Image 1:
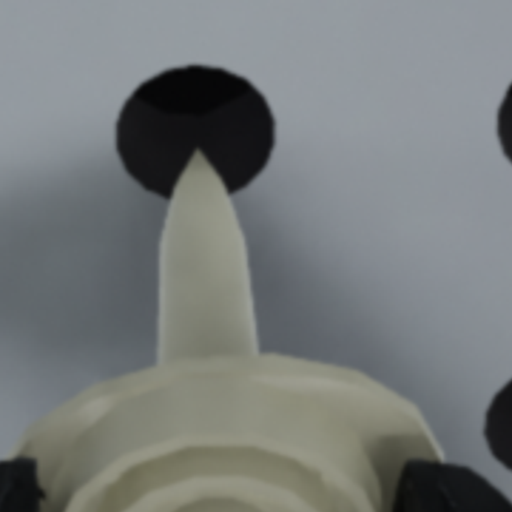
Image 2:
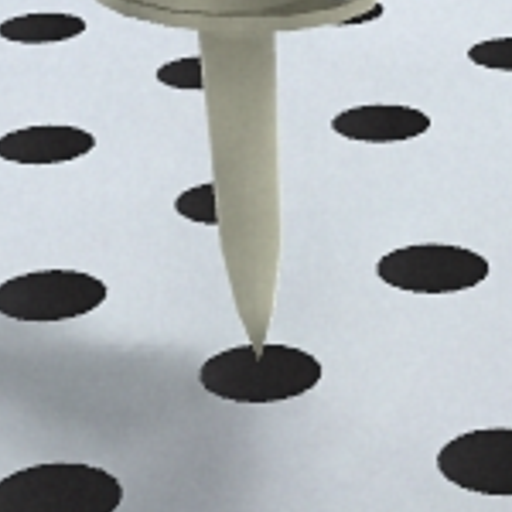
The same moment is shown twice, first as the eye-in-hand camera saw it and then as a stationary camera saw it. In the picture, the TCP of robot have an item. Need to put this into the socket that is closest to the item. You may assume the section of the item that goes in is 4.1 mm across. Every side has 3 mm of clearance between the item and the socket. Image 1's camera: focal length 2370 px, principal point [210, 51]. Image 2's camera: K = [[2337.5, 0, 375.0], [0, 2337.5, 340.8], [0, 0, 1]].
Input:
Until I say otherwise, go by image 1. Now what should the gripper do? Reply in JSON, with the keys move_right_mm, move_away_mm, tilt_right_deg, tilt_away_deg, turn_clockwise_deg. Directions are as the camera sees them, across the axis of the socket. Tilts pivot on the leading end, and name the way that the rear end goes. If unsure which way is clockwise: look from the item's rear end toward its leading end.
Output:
{"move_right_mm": -0.1, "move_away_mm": -0.2, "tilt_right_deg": 1, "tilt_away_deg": -1, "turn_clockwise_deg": 0}
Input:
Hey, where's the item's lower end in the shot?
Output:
[197, 147]
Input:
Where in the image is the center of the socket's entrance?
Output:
[195, 134]
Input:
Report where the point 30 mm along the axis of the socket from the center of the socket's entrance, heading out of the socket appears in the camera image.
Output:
[216, 429]
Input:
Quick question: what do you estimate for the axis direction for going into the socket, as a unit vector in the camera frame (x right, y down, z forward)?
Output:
[-0.04, -0.49, 0.87]
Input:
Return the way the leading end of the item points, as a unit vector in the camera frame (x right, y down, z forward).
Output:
[-0.03, -0.51, 0.86]
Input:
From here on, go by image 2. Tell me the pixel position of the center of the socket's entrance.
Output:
[260, 372]
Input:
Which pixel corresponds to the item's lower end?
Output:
[259, 361]
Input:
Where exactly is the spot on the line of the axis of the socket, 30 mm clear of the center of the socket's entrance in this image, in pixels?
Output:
[246, 31]
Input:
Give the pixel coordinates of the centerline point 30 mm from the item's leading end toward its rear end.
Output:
[235, 20]
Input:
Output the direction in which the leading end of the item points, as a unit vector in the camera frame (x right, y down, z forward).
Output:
[0.04, 0.88, 0.48]
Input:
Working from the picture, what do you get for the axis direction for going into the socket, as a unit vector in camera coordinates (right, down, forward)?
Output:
[0.01, 0.88, 0.47]
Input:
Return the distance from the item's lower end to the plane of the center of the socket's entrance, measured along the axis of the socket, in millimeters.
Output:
1.2 mm
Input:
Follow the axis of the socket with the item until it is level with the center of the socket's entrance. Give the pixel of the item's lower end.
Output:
[259, 374]
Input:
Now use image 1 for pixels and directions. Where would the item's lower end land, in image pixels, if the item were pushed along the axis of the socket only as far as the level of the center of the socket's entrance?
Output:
[197, 137]
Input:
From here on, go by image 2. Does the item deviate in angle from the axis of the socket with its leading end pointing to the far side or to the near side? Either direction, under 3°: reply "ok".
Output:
ok
